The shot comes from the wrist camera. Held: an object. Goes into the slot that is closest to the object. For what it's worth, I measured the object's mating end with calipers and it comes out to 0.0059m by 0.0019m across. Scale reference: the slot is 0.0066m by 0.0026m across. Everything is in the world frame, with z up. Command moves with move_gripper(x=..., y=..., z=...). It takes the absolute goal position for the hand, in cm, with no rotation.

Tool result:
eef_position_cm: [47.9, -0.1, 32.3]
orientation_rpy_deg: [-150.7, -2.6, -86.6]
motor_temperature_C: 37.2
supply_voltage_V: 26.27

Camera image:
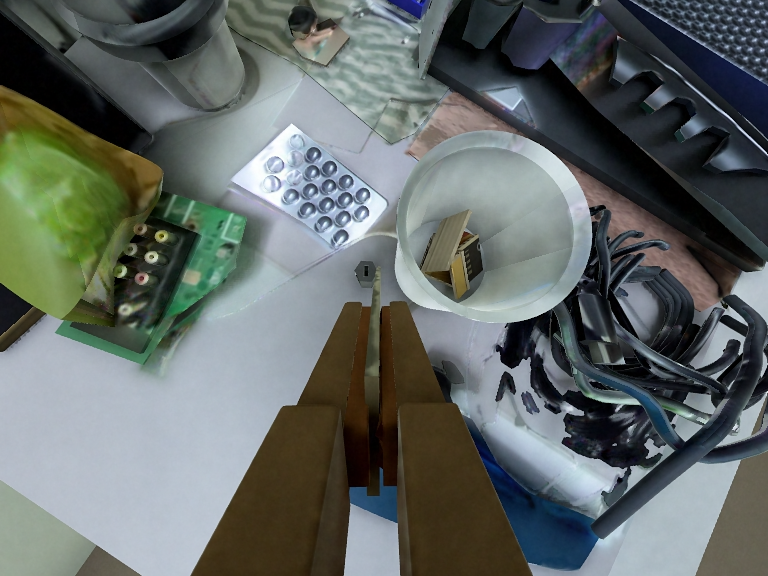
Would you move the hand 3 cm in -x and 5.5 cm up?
move_gripper(x=44.9, y=-0.1, z=37.8)
